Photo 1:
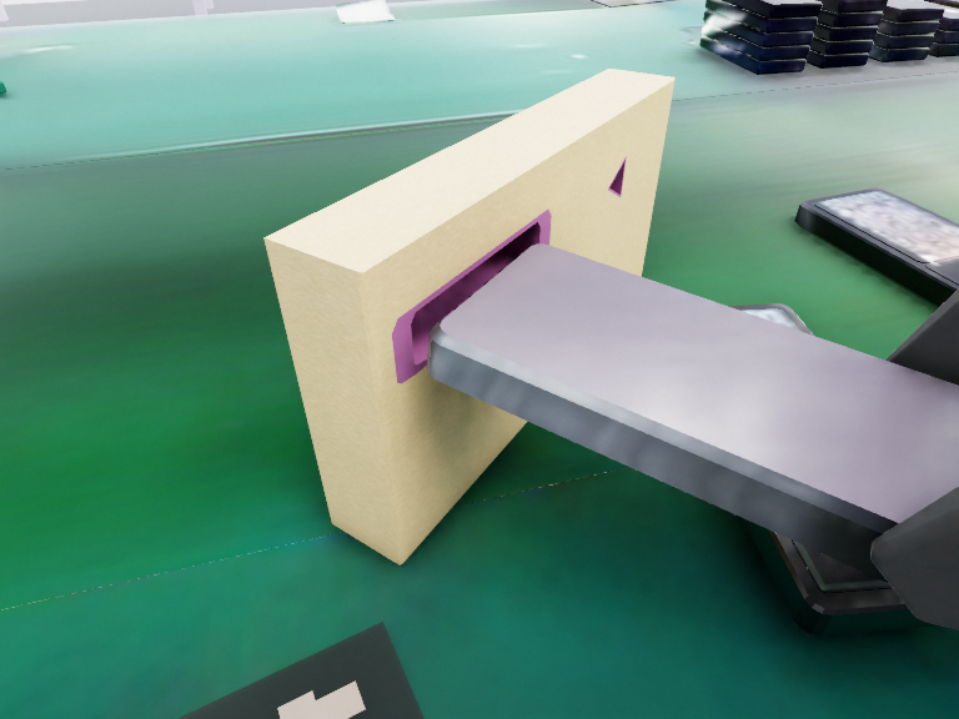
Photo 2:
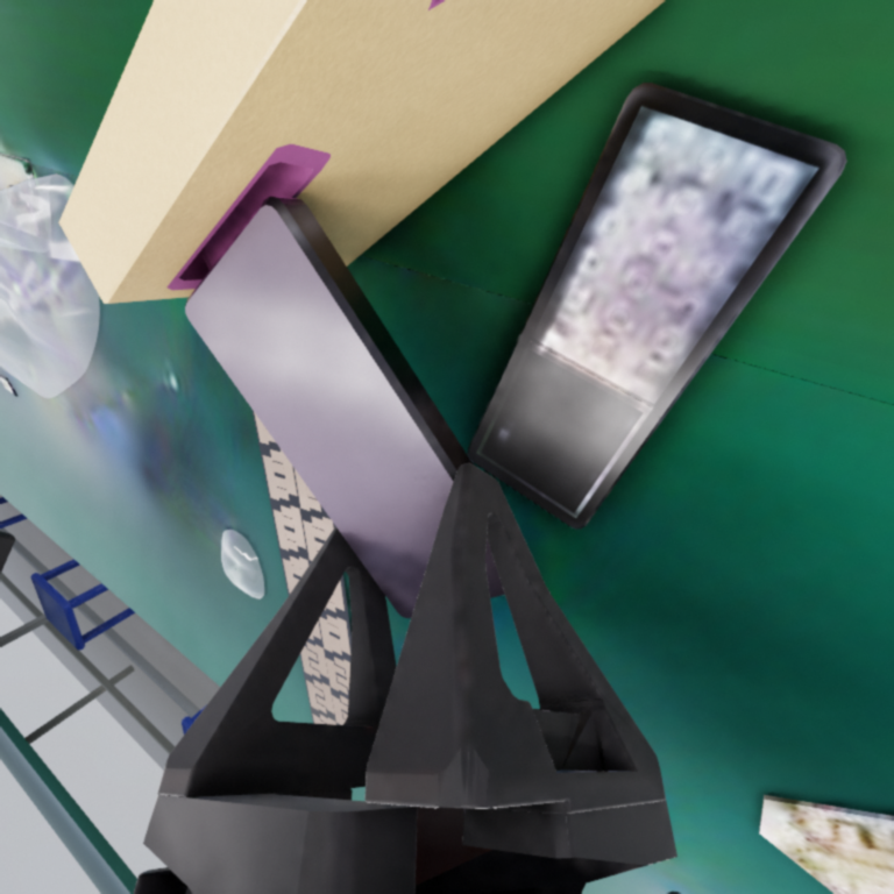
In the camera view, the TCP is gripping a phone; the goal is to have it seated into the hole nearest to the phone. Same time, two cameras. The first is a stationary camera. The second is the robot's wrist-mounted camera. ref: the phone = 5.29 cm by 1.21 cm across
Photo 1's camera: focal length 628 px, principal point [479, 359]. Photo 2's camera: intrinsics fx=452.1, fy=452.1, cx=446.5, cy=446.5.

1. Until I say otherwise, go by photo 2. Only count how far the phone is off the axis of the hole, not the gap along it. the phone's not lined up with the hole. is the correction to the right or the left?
to the right

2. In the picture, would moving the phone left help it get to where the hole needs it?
No

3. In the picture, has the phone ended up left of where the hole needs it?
Yes

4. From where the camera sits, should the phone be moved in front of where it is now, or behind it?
in front

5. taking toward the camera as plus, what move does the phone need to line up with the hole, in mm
+3.6 mm

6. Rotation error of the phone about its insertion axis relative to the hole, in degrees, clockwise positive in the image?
+4

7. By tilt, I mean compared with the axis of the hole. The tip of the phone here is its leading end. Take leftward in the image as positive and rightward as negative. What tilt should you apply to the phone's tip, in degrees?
-7°

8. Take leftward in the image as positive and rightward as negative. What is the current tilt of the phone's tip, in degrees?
7°
